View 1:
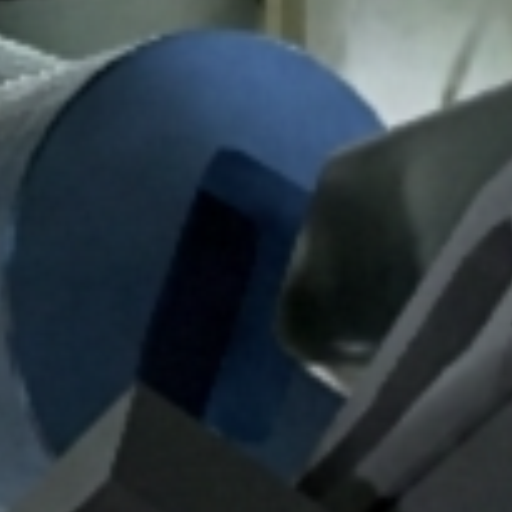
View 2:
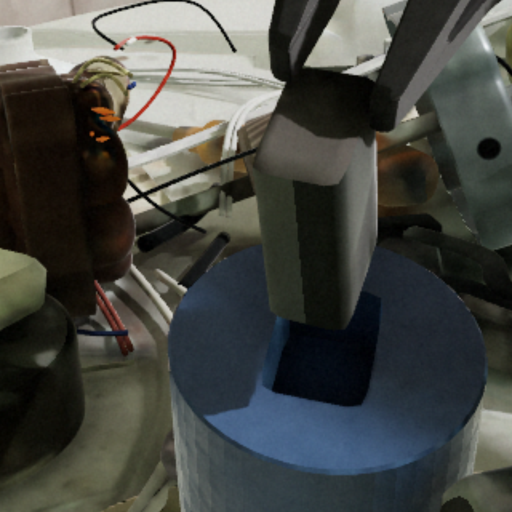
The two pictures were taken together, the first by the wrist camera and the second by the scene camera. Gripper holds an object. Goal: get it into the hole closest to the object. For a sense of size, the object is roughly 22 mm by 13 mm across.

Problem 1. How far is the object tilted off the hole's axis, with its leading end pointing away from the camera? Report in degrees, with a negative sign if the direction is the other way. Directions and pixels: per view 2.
9.4
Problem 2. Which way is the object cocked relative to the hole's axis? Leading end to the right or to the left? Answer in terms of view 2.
right
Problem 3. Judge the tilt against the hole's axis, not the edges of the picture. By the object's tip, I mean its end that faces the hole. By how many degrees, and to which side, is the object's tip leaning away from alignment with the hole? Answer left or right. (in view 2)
3.3 degrees, right
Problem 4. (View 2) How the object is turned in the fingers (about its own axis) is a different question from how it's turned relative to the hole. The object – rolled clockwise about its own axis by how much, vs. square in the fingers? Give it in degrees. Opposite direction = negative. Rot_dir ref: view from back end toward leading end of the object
-5.5
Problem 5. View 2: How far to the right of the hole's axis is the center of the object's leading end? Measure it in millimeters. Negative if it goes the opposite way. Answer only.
-0.1
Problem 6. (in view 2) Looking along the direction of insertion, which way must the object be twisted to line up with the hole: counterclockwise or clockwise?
counterclockwise
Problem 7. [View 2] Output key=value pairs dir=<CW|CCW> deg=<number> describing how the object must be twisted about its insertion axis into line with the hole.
dir=CCW deg=6.2
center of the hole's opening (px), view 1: [241, 294]
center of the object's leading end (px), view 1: [338, 276]
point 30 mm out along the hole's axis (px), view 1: [430, 265]
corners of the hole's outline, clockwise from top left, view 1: [216, 135], [345, 212], [266, 455], [127, 382]
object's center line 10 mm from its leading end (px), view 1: [410, 251]
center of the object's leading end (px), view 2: [325, 274]
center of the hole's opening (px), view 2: [323, 340]
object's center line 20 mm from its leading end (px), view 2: [319, 193]
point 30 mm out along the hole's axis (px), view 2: [327, 206]
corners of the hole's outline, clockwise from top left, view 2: [287, 278], [385, 294], [364, 410], [256, 389]
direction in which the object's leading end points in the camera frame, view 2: [0.18, 0.72, 0.67]
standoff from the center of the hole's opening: 15.9 mm
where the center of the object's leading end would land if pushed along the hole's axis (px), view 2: [323, 341]
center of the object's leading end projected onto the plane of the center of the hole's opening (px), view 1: [242, 290]
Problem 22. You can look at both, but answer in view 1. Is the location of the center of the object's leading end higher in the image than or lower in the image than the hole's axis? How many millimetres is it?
0.3 mm higher
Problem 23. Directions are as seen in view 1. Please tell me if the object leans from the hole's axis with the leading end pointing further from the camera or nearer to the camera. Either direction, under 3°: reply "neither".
nearer
